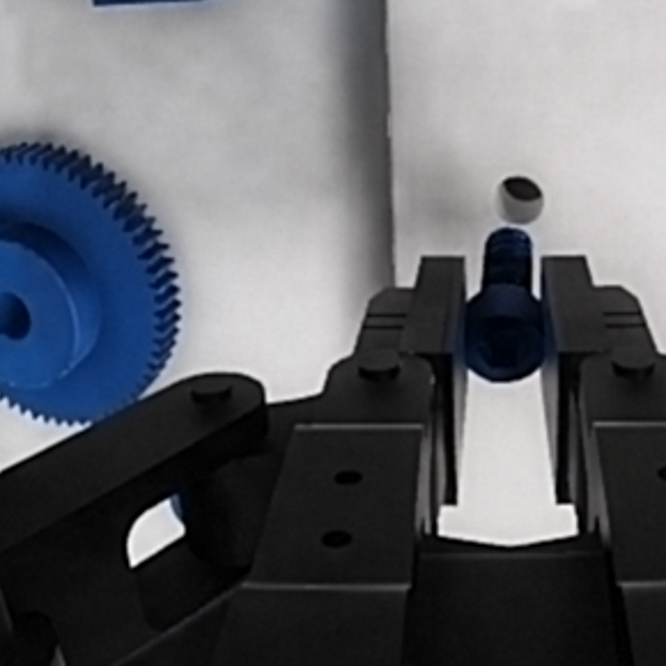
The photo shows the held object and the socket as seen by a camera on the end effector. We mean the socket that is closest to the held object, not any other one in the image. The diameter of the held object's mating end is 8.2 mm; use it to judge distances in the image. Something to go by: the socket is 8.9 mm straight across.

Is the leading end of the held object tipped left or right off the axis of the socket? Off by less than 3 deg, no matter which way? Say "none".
Left

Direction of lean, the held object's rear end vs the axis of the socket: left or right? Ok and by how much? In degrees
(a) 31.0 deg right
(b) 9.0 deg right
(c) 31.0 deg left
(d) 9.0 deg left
b

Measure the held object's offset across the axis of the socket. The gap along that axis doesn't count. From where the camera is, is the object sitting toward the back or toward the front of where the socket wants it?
back

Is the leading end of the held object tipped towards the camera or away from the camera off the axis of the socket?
Towards

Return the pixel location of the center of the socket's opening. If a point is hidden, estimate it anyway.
[517, 200]

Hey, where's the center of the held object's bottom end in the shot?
[508, 246]

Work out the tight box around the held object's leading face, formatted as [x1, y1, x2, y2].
[483, 225, 533, 267]

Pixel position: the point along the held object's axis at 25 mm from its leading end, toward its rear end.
[503, 337]

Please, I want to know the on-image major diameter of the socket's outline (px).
51 px

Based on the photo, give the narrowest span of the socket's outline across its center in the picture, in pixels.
48 px

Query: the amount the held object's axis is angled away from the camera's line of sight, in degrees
32.3 deg

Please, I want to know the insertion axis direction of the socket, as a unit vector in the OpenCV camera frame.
[0.10, -0.31, 0.95]

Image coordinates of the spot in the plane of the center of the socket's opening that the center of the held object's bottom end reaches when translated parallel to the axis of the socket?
[516, 225]
